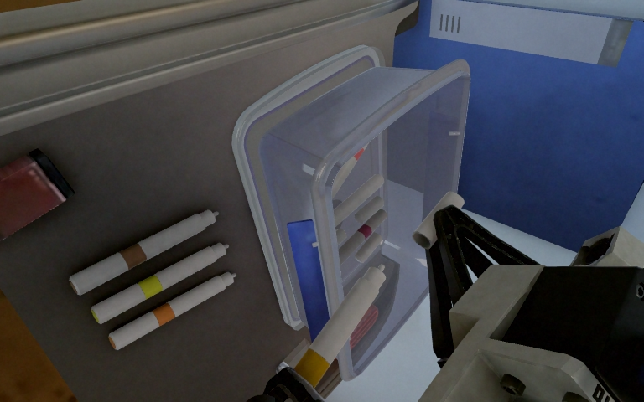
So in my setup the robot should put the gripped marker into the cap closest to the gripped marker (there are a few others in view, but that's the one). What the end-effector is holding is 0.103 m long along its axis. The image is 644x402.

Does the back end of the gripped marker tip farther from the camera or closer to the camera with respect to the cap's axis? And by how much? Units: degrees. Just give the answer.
closer, 5°
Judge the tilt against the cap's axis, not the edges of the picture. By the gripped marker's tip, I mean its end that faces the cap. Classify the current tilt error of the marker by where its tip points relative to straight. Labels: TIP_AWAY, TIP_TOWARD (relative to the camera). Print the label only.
TIP_AWAY
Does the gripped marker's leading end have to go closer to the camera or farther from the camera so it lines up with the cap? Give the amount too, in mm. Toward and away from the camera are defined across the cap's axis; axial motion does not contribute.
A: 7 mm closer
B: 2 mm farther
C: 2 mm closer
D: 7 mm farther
B
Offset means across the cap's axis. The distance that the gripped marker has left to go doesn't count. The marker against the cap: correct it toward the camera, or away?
away
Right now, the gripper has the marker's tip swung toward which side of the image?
Left
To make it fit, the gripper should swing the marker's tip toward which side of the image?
Right
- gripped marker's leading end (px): (383, 265)
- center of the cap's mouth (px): (421, 240)
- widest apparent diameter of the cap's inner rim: 20 px
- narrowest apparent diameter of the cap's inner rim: 10 px
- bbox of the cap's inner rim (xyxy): [413, 233, 430, 247]
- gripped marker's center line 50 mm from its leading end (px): (330, 340)
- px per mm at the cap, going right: 1.8
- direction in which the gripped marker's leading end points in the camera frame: [0.58, -0.65, 0.50]
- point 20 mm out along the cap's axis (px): (401, 265)
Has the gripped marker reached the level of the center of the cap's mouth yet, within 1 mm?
no
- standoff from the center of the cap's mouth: 28 mm
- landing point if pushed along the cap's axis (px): (412, 230)
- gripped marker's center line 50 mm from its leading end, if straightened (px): (323, 336)
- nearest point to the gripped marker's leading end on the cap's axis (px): (393, 275)
